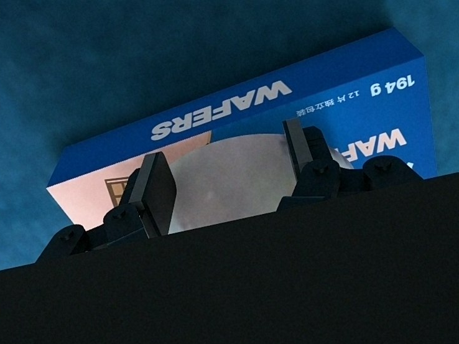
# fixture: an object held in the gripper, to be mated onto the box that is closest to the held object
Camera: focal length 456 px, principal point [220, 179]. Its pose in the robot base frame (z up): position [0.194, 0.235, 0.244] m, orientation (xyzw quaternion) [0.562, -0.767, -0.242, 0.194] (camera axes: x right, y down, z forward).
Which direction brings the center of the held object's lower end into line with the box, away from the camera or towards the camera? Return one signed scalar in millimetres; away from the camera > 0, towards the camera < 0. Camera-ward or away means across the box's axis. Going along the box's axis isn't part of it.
5.5
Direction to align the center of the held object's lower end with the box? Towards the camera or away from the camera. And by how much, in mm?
5.5 mm away
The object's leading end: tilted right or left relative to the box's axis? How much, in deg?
1° left
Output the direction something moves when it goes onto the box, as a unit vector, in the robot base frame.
[0.00, 0.00, -1.00]
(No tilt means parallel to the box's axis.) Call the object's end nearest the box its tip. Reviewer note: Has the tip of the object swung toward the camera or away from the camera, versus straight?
The tip has swung 16° toward the camera.
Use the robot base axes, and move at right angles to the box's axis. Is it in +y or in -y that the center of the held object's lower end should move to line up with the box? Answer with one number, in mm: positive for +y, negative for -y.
0.7
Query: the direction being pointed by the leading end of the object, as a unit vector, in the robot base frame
[0.27, -0.03, -0.96]
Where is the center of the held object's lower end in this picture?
[250, 209]
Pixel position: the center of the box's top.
[248, 194]
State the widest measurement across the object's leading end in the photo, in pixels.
217
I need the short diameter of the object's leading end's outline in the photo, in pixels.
125
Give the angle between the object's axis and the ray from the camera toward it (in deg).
56
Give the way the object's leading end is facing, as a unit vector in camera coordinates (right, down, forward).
[-0.08, -0.78, 0.62]
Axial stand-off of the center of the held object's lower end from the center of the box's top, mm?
20.3 mm
